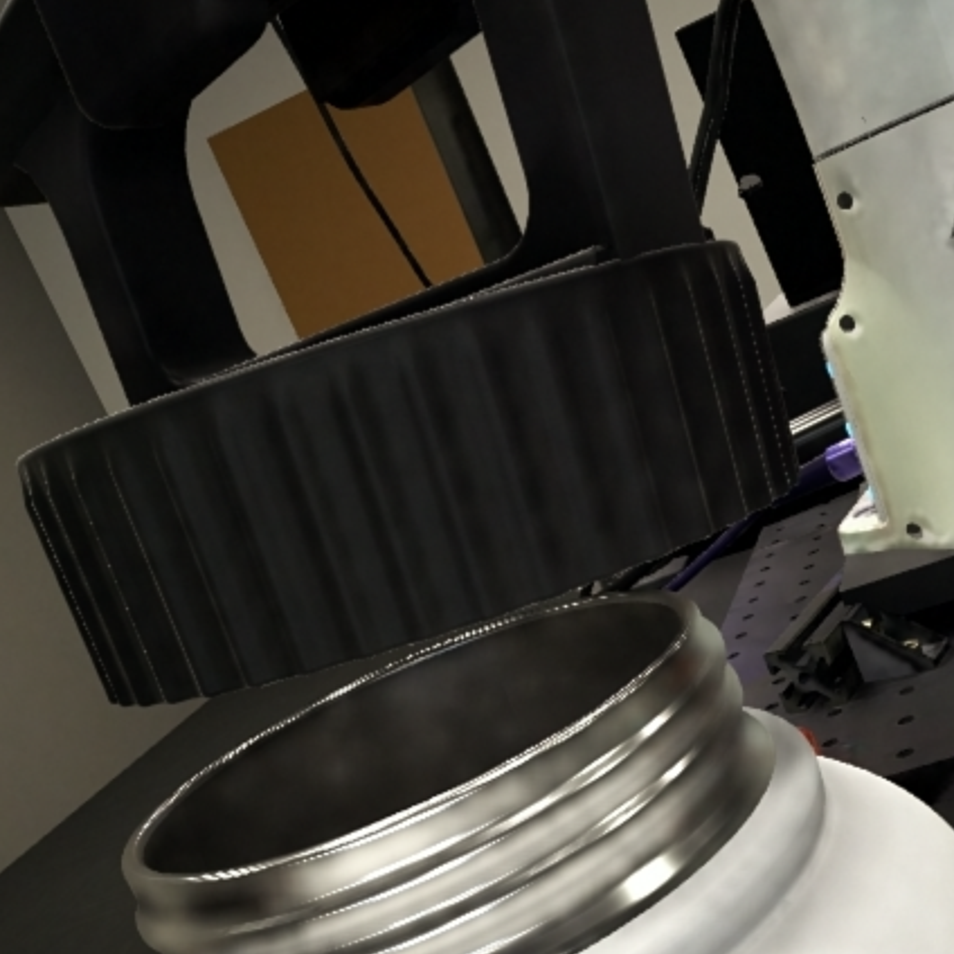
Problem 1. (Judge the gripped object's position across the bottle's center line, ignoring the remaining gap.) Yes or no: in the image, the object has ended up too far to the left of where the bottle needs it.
No
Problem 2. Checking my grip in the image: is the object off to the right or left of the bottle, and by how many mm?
Right, 9.7 mm
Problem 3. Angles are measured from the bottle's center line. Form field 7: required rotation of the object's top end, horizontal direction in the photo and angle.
Left, 5.5°
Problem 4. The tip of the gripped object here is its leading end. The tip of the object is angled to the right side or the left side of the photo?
It is angled to the left side.
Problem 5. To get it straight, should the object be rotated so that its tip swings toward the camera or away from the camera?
Away from the camera
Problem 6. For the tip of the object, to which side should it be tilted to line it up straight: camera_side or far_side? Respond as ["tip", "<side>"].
["tip", "far_side"]
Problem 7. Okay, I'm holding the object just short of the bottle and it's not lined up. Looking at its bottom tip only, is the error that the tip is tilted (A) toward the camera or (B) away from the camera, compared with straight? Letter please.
A
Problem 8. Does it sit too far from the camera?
Yes.
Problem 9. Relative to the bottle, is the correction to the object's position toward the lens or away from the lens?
Toward the lens
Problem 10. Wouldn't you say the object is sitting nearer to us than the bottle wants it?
No
